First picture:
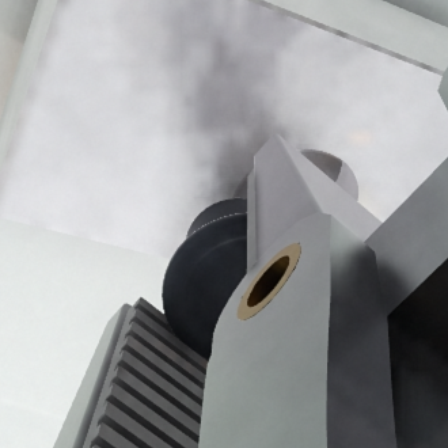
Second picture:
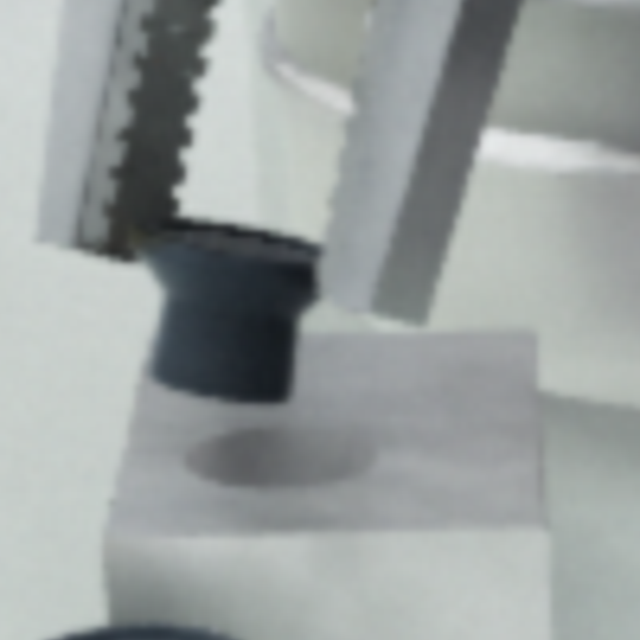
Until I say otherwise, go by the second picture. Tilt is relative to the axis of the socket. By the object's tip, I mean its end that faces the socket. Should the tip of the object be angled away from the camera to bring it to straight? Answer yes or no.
yes
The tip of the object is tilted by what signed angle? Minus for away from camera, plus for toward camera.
+8°
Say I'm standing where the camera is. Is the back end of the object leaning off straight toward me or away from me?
Away
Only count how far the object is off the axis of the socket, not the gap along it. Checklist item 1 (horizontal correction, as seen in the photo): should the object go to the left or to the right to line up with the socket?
Right
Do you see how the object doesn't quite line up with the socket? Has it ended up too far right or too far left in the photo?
It's ended up too far left.
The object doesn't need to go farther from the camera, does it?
No, it doesn't.
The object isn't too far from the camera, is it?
Yes, it is.
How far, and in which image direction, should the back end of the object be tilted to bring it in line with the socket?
12° to the left
